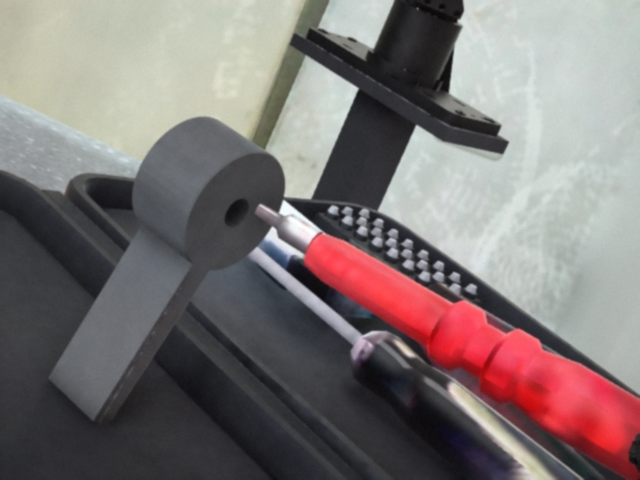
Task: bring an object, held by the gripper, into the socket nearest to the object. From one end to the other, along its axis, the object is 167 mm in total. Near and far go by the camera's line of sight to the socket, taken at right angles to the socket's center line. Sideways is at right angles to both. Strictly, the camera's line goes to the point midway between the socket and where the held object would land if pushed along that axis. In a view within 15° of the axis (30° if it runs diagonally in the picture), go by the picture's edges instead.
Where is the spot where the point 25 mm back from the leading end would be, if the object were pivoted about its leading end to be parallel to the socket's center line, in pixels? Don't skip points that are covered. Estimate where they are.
(333, 261)
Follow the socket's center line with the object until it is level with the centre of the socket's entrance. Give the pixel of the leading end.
(248, 202)
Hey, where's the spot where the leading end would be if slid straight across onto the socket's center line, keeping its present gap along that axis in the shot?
(246, 220)
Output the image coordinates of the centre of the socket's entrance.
(236, 212)
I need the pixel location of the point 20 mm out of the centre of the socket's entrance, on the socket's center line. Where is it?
(295, 254)
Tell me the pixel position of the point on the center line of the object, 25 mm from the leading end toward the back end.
(344, 260)
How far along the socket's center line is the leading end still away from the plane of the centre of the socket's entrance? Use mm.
3.5 mm
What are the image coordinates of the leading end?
(258, 209)
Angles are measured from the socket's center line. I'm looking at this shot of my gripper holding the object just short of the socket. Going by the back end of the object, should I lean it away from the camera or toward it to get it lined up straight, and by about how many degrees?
Toward the camera, 10°
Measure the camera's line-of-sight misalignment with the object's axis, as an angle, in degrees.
65 degrees
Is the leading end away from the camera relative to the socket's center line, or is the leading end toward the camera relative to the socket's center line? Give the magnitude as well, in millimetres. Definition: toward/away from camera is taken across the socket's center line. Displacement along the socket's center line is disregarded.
Away, 1.5 mm
